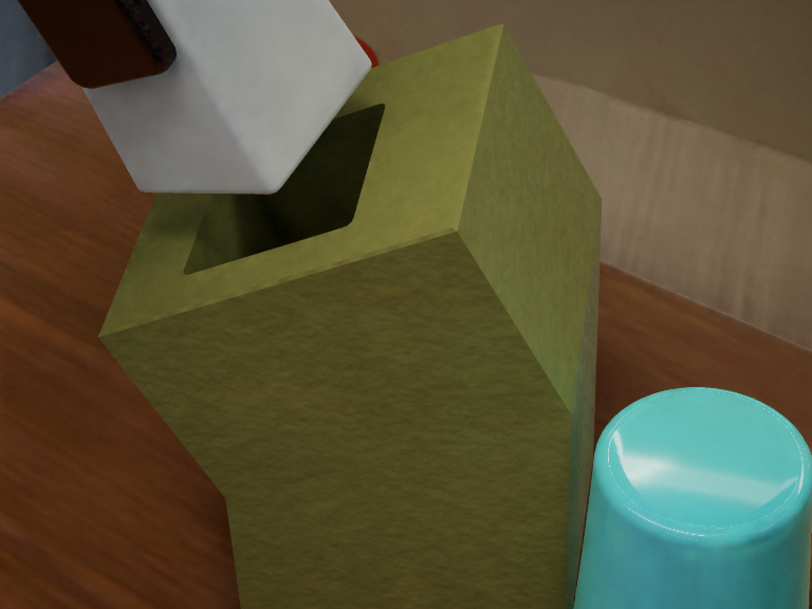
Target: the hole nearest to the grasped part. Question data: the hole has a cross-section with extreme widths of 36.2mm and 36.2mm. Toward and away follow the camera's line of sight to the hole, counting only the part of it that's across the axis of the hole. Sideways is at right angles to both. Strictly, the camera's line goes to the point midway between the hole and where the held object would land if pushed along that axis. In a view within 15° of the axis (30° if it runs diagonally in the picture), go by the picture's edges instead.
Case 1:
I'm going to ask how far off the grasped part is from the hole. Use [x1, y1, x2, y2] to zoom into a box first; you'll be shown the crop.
[60, 0, 520, 460]
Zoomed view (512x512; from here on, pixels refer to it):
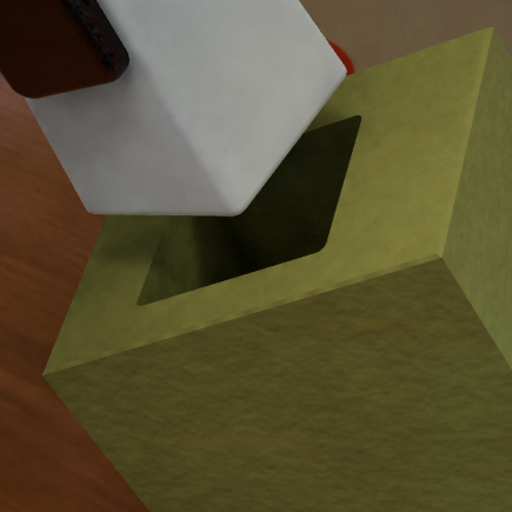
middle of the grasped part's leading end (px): (219, 145)
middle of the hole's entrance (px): (250, 209)
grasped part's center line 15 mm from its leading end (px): (174, 74)
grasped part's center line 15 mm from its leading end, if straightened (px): (172, 75)
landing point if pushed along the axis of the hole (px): (258, 203)

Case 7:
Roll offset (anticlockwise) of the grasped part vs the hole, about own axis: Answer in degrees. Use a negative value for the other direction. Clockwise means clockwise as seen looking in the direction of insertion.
-21.7

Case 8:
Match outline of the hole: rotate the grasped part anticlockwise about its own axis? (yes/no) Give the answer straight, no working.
yes

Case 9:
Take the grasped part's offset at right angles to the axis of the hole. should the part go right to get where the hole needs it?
no

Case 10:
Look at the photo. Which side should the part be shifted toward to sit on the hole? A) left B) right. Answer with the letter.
A

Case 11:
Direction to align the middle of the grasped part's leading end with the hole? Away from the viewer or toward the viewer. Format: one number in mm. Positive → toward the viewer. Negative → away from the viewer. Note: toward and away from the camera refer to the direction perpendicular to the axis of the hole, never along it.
0.3

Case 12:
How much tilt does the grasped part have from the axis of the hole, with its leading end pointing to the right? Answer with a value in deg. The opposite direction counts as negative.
-1.7
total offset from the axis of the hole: 1.6 mm
